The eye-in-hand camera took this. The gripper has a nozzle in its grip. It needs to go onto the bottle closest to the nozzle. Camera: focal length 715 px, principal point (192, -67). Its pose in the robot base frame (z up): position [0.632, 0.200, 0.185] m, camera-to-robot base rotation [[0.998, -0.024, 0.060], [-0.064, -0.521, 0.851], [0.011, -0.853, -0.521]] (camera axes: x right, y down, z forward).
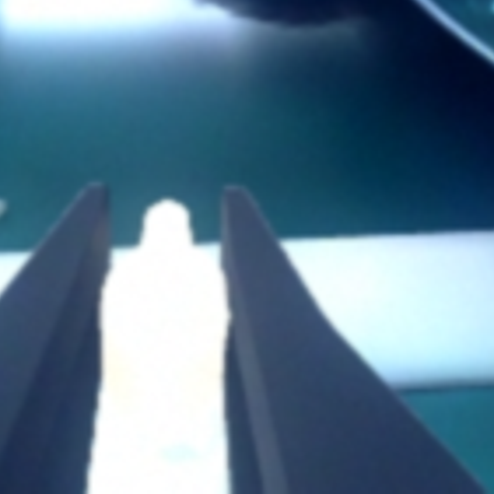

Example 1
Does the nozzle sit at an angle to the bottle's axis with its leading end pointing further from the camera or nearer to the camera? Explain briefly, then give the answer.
If it were straight, the nozzle would be seen about 27° from end-on
It's seen about 24° from end-on
Its rear end leans 27 - 24 = 3° nearer to the camera, so its leading end points further from the camera
Final answer: Further

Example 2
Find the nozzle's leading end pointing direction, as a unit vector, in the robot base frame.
[0.01, 0.05, -1.00]

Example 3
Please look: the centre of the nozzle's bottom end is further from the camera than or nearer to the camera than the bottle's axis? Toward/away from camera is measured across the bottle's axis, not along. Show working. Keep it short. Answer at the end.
Leading end at (164, 366), bottle at (178, 424)
Gap along the axis ≈ 11.7 mm
Pushed straight on, it lands at (165, 409)
Its miss has a component of 15.8 px further from the camera
Scale that way ≈ 7.45 px/mm
Offset = 15.8 / 7.45 = 2.1 mm
Final answer: Further

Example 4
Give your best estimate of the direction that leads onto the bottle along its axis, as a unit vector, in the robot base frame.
[0.00, 0.00, -1.00]

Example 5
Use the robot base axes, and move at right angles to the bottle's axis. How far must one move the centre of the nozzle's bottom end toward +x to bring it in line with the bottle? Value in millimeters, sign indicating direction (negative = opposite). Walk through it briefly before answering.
Move to the right ≈ 1.9 mm, along [1.00, -0.03, 0.00]
Move further from the camera ≈ -2.1 mm, along [0.03, 1.00, 0.00]
x: 1.9 × 1.0 + -2.1 × 0.03 = 1.8 mm
Final answer: 1.8
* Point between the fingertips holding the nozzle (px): (166, 218)
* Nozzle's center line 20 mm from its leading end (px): (161, 289)
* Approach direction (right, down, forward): [-0.01, 0.85, 0.52]
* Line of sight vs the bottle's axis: 24°
